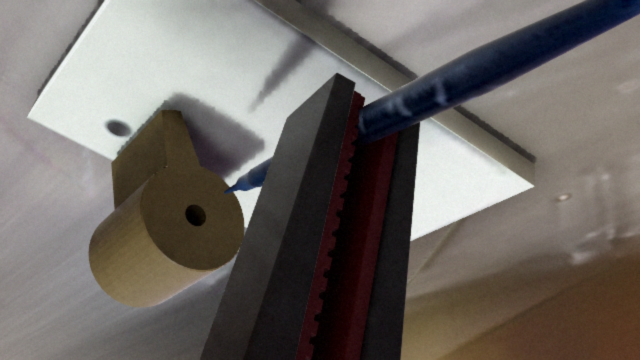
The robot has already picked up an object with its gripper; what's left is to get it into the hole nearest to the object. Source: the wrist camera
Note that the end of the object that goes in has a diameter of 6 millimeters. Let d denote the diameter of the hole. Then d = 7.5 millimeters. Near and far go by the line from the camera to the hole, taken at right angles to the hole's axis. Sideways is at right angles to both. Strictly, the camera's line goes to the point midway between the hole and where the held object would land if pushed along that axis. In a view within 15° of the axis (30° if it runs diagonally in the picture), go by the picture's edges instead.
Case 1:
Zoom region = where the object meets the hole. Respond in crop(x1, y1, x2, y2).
crop(160, 120, 270, 230)
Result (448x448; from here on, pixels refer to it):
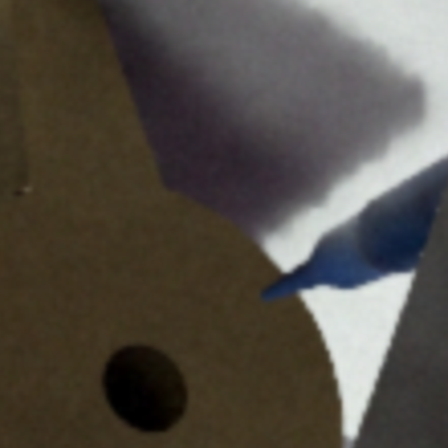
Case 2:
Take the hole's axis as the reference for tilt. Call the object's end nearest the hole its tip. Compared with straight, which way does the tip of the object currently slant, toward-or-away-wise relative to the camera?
Away from the camera
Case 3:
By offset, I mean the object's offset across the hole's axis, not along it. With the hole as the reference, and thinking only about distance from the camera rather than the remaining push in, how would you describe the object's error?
Further from the camera than the target
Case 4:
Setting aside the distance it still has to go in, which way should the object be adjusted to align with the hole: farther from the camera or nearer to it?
Nearer
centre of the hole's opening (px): (145,388)
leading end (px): (266,294)
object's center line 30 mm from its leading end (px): (411,225)
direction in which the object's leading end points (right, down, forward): [-0.46, 0.18, 0.87]
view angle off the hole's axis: 35°
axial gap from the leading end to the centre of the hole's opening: 10.8 mm
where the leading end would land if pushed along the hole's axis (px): (200,344)
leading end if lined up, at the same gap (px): (211,339)
